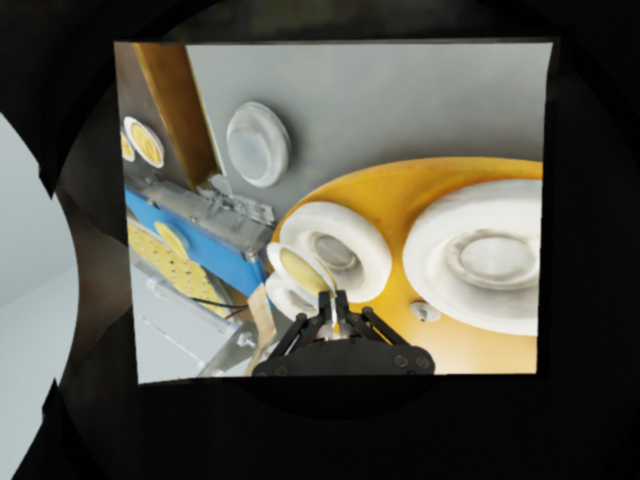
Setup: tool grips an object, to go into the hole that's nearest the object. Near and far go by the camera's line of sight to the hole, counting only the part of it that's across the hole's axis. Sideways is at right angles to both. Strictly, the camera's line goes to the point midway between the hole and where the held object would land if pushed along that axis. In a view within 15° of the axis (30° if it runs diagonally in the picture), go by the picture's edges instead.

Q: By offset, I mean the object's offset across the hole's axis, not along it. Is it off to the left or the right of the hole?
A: left

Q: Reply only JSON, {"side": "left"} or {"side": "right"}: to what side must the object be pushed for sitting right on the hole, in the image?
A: {"side": "right"}

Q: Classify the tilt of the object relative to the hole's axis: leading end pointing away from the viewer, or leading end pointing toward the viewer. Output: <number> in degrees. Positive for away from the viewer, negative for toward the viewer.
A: -9

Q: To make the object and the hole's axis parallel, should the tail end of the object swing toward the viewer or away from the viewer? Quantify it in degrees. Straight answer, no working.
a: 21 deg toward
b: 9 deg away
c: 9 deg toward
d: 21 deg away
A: c

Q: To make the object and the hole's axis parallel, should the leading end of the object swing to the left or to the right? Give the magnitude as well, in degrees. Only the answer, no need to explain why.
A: Left, 5 deg

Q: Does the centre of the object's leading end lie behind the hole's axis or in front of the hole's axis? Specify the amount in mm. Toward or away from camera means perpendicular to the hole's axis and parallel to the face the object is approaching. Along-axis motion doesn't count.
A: In front, 2 mm
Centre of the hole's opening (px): (327,263)
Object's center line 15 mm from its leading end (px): (299,279)
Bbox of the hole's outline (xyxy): [294, 231, 364, 291]
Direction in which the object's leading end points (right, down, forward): [0.61, -0.62, 0.49]
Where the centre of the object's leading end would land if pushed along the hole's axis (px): (319,256)
